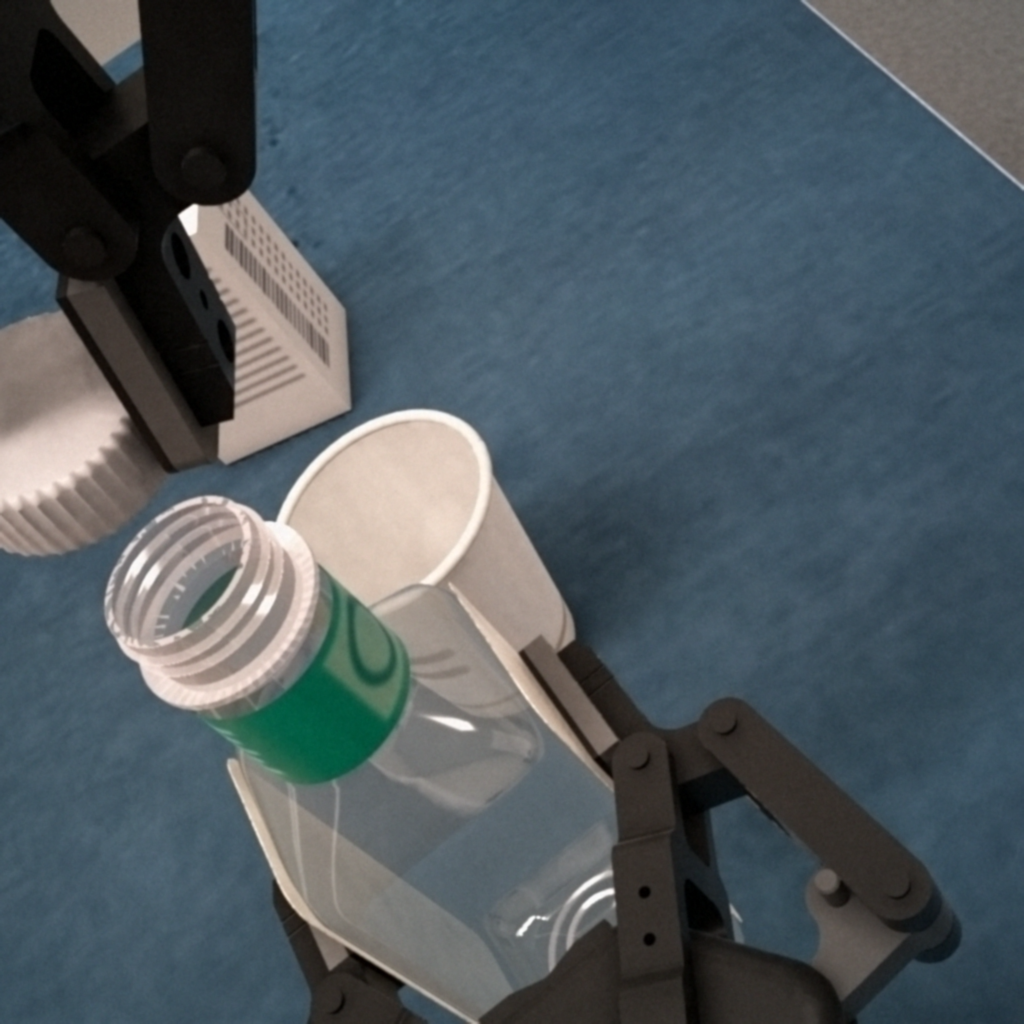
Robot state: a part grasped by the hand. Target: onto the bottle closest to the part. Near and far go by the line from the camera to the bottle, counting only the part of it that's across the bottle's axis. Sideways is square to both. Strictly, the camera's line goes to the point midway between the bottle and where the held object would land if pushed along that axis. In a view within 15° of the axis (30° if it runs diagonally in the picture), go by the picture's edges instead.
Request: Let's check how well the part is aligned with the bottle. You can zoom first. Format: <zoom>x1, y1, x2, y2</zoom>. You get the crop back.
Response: <zoom>0, 290, 420, 710</zoom>
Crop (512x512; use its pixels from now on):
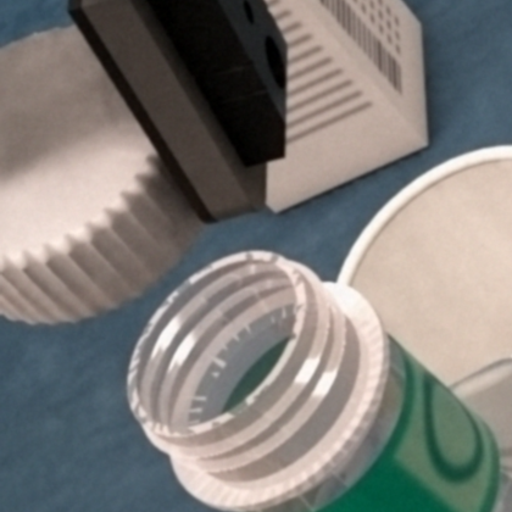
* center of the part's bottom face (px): [89, 200]
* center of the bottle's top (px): [214, 340]
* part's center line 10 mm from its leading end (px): [50, 155]
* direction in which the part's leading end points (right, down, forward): [0.23, 0.52, 0.83]
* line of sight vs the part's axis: 45°
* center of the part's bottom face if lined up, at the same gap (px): [64, 212]
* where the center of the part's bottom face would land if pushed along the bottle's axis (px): [238, 329]
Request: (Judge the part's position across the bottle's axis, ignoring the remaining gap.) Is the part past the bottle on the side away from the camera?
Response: No
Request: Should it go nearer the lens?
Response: No
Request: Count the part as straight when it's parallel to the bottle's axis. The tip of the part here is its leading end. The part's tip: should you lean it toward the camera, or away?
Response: toward
